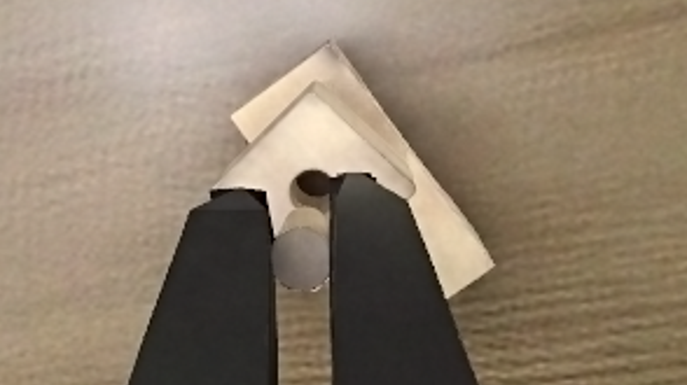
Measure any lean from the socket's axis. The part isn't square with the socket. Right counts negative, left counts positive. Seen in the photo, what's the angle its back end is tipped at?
-2°
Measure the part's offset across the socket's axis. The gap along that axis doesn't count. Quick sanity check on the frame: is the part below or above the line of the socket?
Below
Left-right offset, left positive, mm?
1.3 mm
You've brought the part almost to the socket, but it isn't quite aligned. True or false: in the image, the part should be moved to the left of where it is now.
False
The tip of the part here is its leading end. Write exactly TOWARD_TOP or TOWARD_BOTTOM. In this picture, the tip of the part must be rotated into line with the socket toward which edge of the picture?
TOWARD_TOP
